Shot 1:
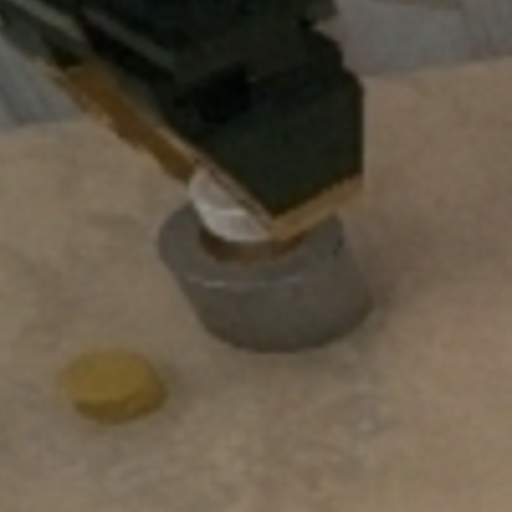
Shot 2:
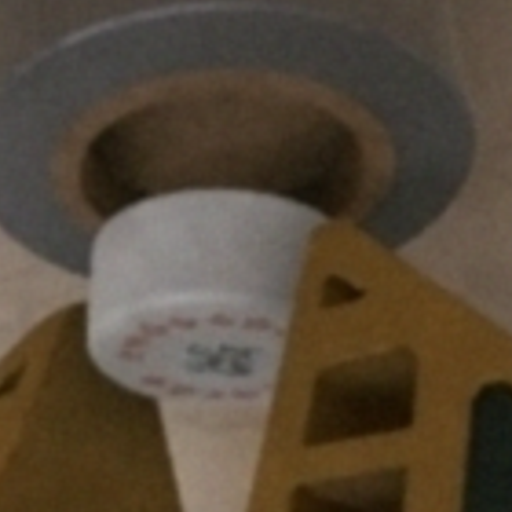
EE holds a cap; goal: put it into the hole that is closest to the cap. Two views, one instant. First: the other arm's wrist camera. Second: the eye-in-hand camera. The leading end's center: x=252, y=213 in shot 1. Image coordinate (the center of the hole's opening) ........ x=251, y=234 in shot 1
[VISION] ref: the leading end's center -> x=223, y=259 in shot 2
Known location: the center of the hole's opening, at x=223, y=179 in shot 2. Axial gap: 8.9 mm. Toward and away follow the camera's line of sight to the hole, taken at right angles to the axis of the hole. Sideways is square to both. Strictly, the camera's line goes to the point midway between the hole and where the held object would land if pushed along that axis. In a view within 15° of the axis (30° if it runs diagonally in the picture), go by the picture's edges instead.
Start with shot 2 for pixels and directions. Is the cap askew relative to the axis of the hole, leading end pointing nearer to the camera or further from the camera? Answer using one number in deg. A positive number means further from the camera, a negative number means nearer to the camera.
0
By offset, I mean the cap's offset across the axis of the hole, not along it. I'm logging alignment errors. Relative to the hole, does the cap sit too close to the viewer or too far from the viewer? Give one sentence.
It sits too far from the viewer.
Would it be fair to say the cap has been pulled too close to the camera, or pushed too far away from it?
pushed
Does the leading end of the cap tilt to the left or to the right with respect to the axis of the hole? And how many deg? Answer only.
4° right
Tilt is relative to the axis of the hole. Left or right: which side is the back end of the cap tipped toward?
Left
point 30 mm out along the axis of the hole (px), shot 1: x=213, y=163
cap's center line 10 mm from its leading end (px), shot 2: x=221, y=337
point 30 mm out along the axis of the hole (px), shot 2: x=235, y=416
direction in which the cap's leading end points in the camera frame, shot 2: [0.00, -0.85, 0.52]
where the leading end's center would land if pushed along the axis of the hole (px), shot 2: x=220, y=195
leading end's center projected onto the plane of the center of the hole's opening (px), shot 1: x=263, y=234
